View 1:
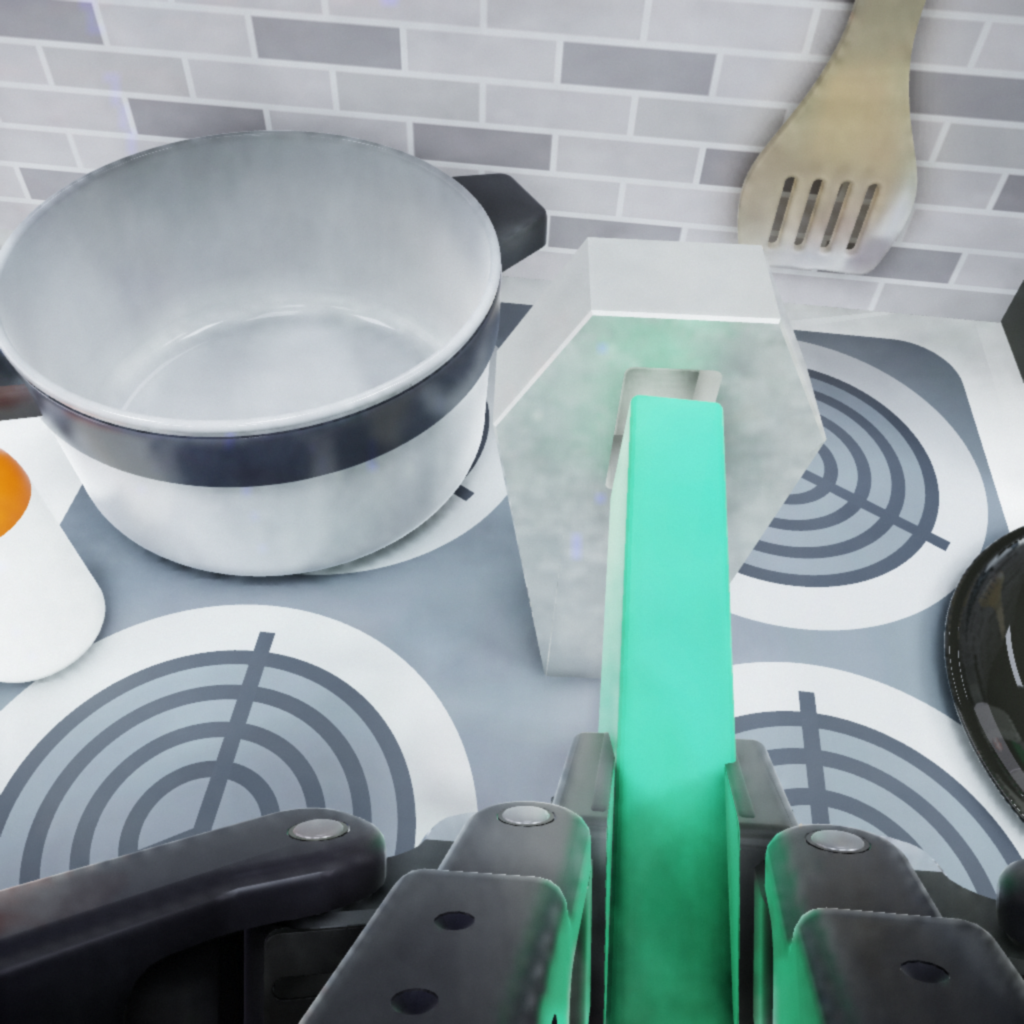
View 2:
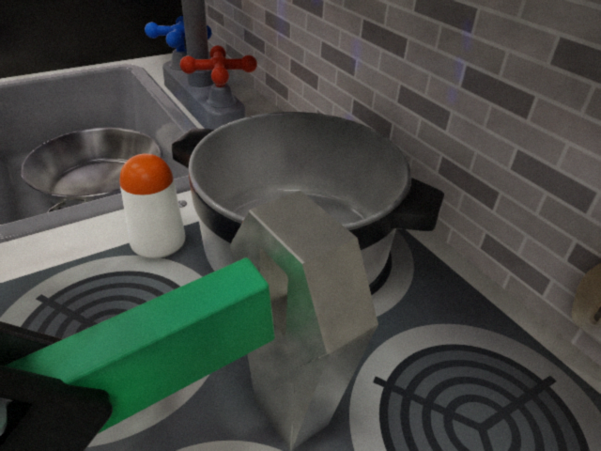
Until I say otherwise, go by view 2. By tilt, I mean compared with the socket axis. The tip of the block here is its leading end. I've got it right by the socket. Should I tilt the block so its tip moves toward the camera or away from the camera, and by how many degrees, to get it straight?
Tip away from the camera, 7°

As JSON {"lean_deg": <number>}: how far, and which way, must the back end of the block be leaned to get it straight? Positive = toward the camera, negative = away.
{"lean_deg": 7}
